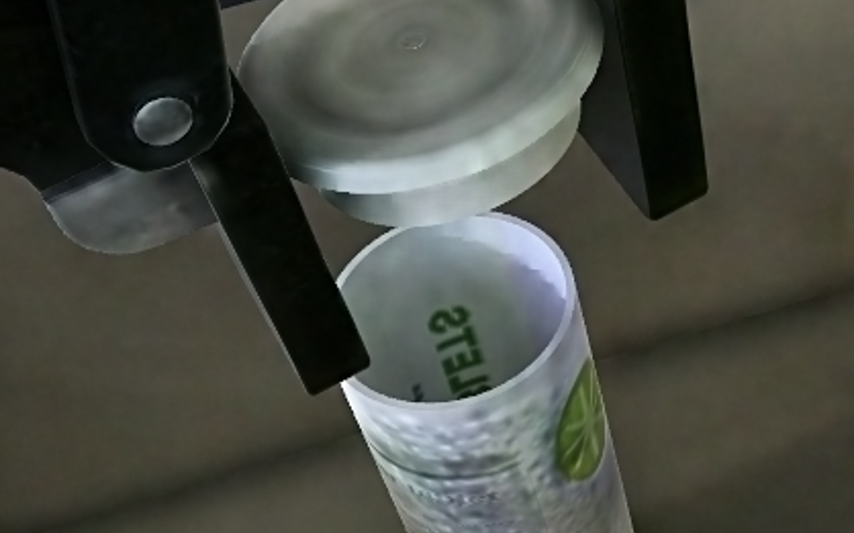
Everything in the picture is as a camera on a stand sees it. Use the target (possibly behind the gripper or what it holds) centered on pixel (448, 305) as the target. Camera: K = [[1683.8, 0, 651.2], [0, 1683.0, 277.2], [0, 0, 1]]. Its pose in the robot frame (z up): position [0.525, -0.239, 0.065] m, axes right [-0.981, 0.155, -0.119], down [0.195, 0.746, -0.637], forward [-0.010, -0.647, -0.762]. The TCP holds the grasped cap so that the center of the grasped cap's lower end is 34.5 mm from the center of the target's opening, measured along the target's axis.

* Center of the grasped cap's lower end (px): (443, 126)
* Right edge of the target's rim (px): (563, 269)
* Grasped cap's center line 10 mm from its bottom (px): (416, 47)
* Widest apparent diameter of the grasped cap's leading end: 281 px
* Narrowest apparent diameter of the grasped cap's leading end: 177 px
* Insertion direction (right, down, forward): [0.12, 0.64, 0.76]
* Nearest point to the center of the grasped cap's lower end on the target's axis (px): (376, 91)
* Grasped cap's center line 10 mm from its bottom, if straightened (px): (421, 51)
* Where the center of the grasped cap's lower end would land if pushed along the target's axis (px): (508, 341)
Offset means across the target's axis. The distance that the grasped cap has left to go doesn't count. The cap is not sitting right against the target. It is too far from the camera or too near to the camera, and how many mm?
Too near to the camera, by 7.9 mm.
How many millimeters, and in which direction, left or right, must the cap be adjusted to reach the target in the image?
5.3 mm, left
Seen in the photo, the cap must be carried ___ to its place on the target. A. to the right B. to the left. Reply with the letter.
B
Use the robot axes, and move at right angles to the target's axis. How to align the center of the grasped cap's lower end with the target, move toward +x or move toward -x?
+x
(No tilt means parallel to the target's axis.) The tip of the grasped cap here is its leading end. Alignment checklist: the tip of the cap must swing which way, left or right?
left
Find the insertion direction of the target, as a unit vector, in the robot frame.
[0.00, 0.00, -1.00]
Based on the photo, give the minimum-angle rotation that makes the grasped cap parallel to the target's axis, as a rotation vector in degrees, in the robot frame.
[-4, -2, 0]
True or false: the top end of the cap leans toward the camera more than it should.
False
